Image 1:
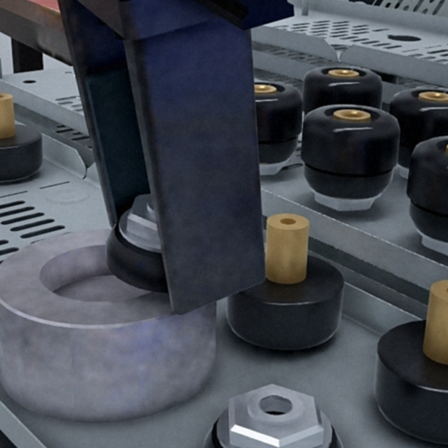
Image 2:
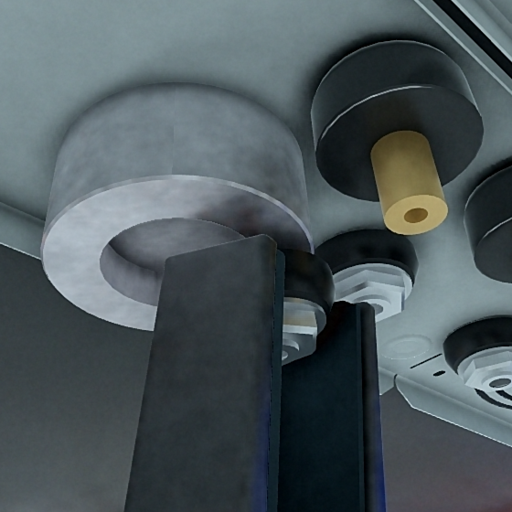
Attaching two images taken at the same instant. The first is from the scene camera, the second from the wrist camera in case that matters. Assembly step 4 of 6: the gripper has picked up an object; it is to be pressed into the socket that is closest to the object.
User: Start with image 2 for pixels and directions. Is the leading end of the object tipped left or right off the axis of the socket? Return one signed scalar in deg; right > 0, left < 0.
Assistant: -5
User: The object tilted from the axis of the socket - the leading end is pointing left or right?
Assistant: left
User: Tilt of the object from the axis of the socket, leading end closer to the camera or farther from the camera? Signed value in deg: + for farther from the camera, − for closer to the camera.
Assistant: -5
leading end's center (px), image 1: (168, 259)
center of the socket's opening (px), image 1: (106, 271)
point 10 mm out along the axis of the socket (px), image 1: (104, 233)
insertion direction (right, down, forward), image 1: [-0.03, 0.93, 0.37]
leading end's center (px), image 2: (259, 286)
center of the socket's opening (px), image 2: (180, 267)
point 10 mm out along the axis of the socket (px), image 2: (179, 309)
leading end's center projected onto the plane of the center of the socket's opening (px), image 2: (257, 266)
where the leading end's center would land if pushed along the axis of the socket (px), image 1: (168, 277)
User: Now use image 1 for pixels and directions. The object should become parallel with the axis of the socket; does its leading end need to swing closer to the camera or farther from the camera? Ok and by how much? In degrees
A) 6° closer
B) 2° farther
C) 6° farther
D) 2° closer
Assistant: A
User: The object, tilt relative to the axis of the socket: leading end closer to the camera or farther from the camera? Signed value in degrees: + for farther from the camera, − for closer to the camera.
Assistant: 6
